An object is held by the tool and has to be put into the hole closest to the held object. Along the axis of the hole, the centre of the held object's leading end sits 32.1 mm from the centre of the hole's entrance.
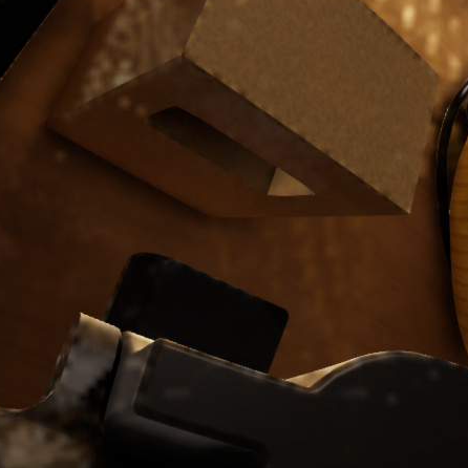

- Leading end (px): [214, 280]
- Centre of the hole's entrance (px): [229, 157]
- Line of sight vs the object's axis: 86°
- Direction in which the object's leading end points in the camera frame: [0.36, -0.89, 0.29]
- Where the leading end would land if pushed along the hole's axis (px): [256, 166]
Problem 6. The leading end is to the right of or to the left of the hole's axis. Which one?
Right
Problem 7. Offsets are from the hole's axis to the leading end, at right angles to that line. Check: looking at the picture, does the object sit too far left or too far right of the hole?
Too far right
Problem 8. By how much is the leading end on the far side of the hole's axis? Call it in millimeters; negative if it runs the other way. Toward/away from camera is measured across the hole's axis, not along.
-0.6
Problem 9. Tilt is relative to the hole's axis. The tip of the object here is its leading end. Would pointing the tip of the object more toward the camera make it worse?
Yes
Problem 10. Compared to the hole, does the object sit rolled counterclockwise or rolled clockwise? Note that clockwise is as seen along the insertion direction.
Clockwise
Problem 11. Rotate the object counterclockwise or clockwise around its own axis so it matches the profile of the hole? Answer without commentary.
Counterclockwise
